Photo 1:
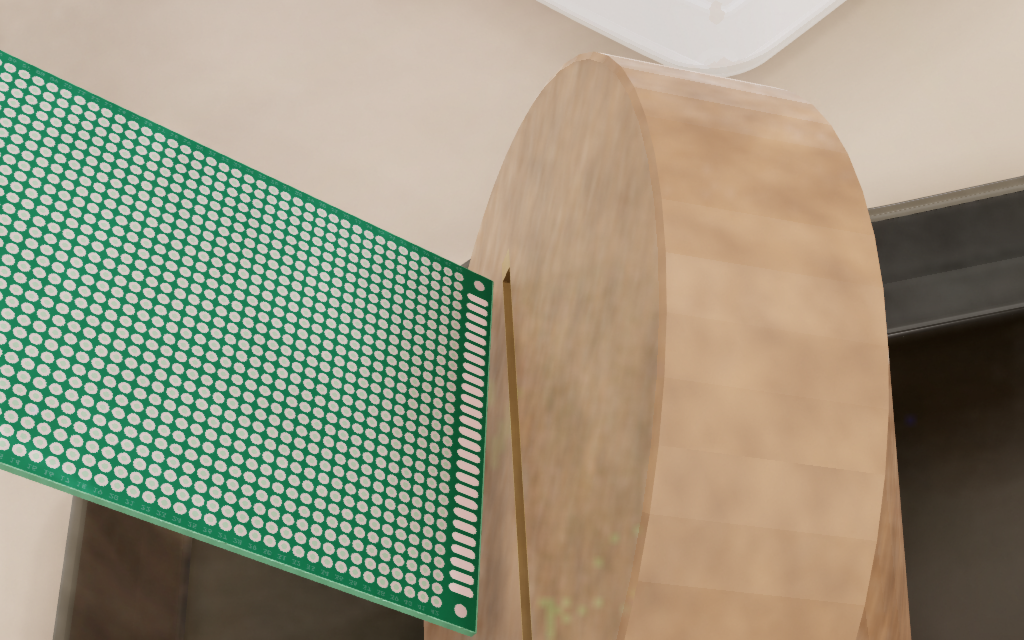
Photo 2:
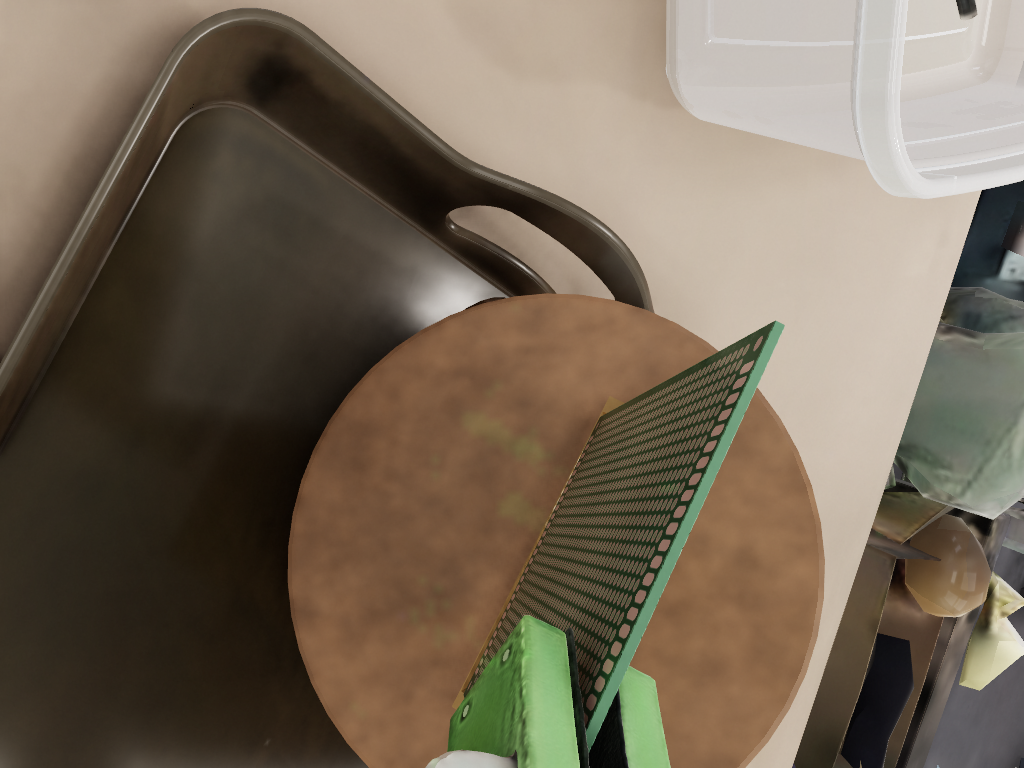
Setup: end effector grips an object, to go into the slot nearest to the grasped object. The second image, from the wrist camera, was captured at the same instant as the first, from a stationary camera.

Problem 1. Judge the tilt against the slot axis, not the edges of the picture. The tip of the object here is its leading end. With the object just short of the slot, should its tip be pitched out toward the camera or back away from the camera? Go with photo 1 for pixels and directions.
Out toward the camera
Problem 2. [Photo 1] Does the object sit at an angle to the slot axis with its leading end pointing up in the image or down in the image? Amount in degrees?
14.0 degrees down
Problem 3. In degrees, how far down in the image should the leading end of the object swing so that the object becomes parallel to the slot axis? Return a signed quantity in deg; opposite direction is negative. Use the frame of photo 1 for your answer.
-14.0
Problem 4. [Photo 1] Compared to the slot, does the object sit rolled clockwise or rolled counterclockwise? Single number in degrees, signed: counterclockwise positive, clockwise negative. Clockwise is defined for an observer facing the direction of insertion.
0.8
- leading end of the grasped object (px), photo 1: (484, 442)
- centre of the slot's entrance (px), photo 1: (516, 445)
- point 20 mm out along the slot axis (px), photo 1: (410, 431)
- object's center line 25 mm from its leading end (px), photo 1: (364, 392)
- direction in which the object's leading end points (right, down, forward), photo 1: [0.84, 0.38, 0.39]
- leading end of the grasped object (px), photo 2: (536, 552)
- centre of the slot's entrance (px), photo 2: (540, 553)
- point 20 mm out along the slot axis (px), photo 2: (527, 551)
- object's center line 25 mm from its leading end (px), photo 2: (550, 556)
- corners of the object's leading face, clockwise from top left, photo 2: (599, 416), (605, 419), (468, 697), (463, 694)
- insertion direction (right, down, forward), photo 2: [0.19, 0.20, 0.96]
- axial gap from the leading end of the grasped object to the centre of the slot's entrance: 6.1 mm
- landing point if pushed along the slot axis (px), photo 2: (540, 553)
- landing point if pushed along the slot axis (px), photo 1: (515, 446)
